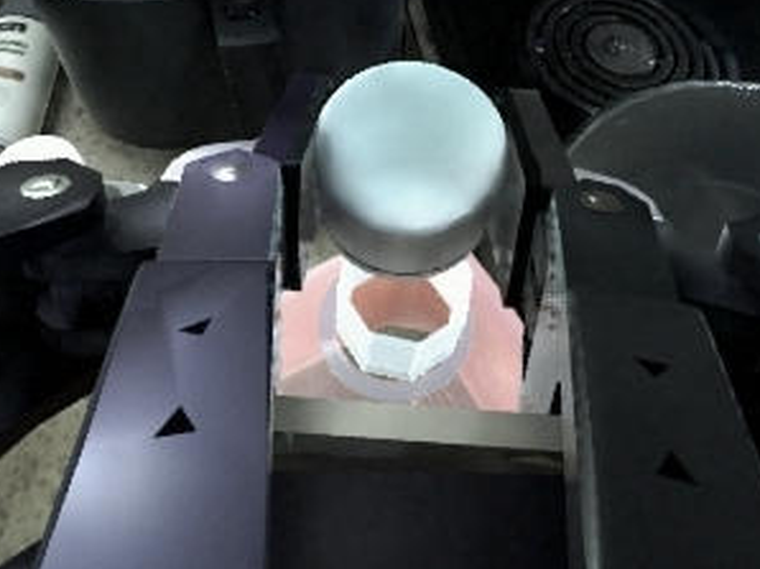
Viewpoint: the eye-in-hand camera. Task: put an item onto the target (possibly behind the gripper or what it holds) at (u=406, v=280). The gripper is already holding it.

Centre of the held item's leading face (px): (405, 197)
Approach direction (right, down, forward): [-0.06, 0.57, 0.82]
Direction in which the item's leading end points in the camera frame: [-0.02, 0.42, 0.91]
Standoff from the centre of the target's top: 12 mm
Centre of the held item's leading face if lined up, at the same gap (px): (411, 253)
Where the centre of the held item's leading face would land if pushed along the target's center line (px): (400, 227)
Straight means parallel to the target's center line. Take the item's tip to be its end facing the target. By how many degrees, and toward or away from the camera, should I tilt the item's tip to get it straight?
10 degrees, toward the camera.
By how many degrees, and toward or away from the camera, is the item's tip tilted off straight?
10 degrees, away from the camera.
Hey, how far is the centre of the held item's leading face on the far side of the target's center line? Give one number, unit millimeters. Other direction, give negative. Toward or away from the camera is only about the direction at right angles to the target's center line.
11
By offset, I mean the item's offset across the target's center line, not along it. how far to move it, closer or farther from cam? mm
closer, 11 mm
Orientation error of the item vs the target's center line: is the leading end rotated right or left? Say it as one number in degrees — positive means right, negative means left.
0
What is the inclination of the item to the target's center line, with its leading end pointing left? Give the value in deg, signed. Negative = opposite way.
0
